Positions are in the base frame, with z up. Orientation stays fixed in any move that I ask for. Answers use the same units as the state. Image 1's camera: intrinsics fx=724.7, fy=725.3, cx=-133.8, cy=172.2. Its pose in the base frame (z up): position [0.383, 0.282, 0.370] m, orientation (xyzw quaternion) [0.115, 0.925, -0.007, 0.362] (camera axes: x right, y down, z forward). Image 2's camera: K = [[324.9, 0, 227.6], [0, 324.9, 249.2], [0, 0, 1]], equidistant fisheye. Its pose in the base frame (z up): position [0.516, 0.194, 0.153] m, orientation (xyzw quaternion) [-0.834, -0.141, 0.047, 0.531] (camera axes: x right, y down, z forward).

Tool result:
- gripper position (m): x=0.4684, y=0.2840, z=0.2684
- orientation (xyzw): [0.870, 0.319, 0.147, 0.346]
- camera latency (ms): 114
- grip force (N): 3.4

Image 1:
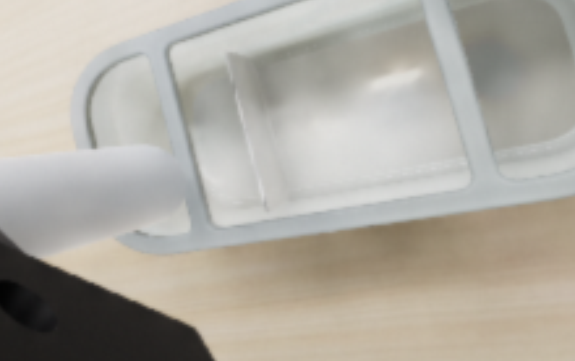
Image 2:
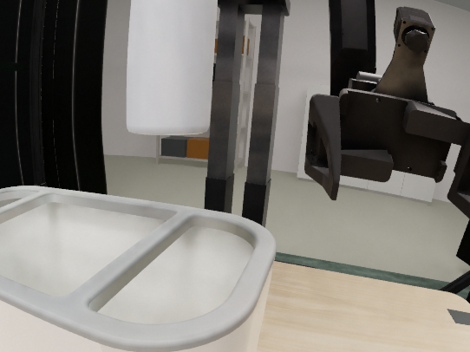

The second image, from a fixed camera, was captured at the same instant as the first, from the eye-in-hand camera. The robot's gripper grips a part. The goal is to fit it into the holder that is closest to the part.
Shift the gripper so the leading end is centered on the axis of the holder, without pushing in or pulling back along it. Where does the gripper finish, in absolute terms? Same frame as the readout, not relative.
x=0.4840, y=0.2710, z=0.2684
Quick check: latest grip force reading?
3.4 N
